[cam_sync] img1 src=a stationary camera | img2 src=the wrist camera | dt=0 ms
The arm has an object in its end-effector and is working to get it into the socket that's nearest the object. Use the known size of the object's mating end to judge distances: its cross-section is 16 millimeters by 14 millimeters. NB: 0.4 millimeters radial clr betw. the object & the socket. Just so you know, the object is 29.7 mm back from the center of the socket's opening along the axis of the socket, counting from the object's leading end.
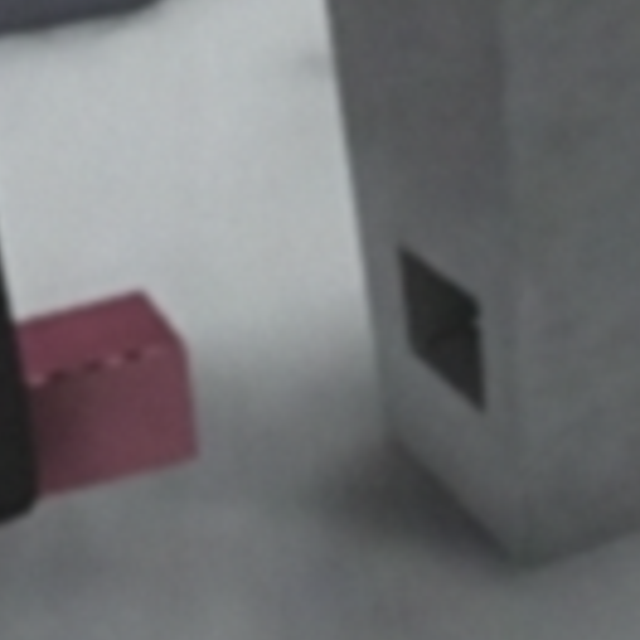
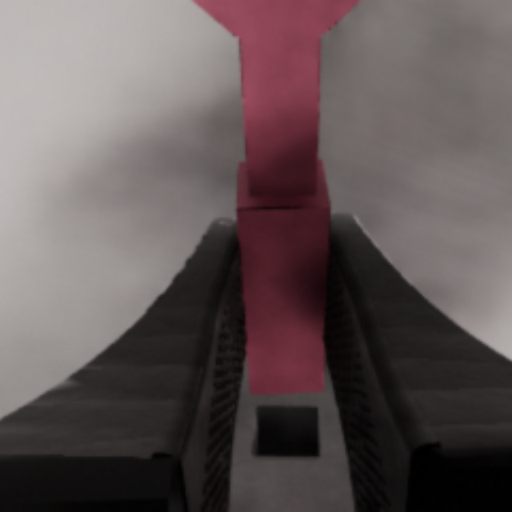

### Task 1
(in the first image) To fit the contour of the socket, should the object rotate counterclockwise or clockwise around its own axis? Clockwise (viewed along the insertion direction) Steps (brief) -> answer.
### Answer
Across its leading end, its midline runs from (163, 312) to (177, 426)
Matched to the socket, that would run from (165, 314) to (176, 425)
So it's rolled about 3° counterclockwise
Answer: clockwise
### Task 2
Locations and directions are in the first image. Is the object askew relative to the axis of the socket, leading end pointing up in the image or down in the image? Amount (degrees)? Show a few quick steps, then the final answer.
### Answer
Leading end at (170, 371)
10 mm back along its center line: (82, 394)
If it were straight, that would be at (85, 406)
The difference has a component of 11.8 px up in the image
At about 9.13 px/mm, that's 11.8 / 9.13 = 1.3 mm
Its rear end leans asin(1.3 / 10) = 7° that way, so its leading end points down in the image
Answer: 7 degrees down
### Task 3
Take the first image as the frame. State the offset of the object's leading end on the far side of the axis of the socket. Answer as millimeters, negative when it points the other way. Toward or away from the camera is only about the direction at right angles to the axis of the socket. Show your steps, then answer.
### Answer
The first image: leading end at (170, 371), socket at (440, 327)
The second image: leading end at (285, 366), socket at (286, 430)
Let g be the gap along the axis, d the offset away from the first image's camera, and s the offset downward in the first image
s ≈ -6.6 mm
In the first image it looks 26.2 mm out along the axis: 0.93 g + 0.37 d + 0.01 s = 26.2
In the second image it looks 0.3 mm across the axis (right is positive): 0.85 d - 0.52 s = 0.3
Solving: g = 29.7 mm, d = -3.7 mm
Answer: -3.7
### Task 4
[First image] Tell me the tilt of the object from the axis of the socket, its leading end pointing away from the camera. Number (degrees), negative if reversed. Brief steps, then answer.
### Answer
If it were straight, the object would be seen about 81° from end-on
It's seen about 78° from end-on
Its rear end leans 81 - 78 = 3° towards the camera, so its leading end points away from the camera
Answer: 3
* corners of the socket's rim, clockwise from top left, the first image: (396, 241), (478, 300), (486, 417), (409, 350)
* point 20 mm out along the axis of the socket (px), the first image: (269, 395)
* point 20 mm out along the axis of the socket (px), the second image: (284, 372)
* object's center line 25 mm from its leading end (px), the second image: (284, 288)
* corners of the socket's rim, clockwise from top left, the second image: (255, 405), (317, 406), (319, 456), (251, 455)
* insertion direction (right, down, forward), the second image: [0.03, 0.92, 0.40]
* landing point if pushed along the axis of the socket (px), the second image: (288, 456)
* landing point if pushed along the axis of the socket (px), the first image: (432, 266)
